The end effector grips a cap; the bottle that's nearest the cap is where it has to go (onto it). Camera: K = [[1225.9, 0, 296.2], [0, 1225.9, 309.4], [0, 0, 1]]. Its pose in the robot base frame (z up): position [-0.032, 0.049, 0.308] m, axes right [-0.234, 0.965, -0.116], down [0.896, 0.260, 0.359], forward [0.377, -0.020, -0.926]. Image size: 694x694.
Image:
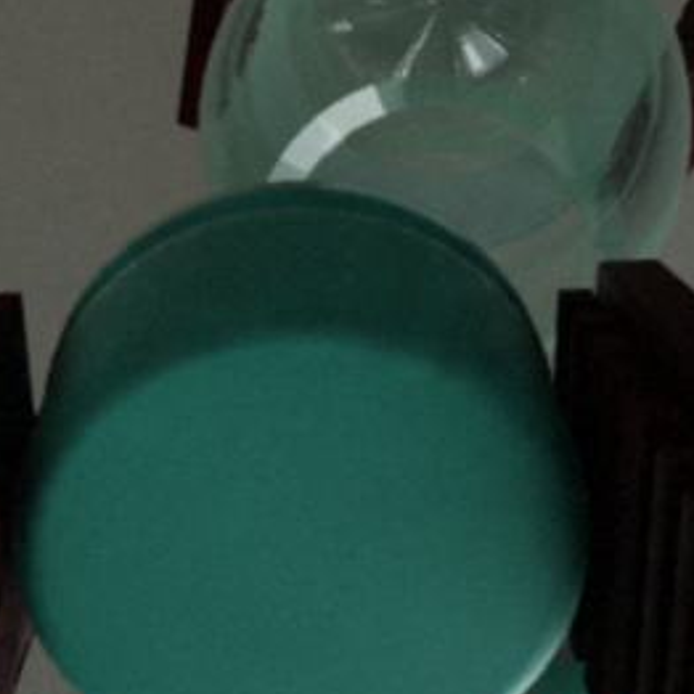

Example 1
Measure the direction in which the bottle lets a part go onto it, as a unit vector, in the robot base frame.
[0.00, 0.00, -1.00]

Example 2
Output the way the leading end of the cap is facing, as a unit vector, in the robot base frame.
[-0.04, -0.14, -0.99]

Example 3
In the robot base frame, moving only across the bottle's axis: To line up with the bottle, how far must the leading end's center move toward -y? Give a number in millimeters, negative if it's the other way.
-8.3

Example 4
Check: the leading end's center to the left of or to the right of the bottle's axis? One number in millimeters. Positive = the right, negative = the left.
-8.6

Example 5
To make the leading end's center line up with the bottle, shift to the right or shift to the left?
Right

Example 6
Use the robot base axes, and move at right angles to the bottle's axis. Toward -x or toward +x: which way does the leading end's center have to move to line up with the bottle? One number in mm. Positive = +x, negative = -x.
-2.2

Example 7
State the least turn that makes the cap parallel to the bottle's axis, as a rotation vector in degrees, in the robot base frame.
[8, -2, 0]

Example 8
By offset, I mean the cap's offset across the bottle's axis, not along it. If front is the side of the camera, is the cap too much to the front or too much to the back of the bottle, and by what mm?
Too much to the back, 1.2 mm.

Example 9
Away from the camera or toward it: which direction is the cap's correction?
Toward the camera.

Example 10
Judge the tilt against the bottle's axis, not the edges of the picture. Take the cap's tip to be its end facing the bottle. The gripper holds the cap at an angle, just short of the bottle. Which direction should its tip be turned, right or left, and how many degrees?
Right, 8 degrees

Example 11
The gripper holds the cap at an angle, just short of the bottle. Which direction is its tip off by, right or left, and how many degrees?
Left, 8 degrees

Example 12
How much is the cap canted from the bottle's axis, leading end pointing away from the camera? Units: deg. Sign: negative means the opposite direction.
-3

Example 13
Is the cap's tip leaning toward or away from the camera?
It's leaning toward the camera.
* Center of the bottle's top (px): (434, 261)
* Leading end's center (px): (299, 415)
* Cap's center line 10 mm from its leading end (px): (300, 500)
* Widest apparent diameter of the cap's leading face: 497 px
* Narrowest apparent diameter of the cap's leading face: 429 px
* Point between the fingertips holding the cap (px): (299, 432)
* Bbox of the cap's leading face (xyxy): [50, 181, 547, 612]
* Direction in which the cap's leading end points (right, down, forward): [-0.01, -0.43, 0.90]
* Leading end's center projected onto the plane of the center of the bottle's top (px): (339, 260)
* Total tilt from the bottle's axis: 8°
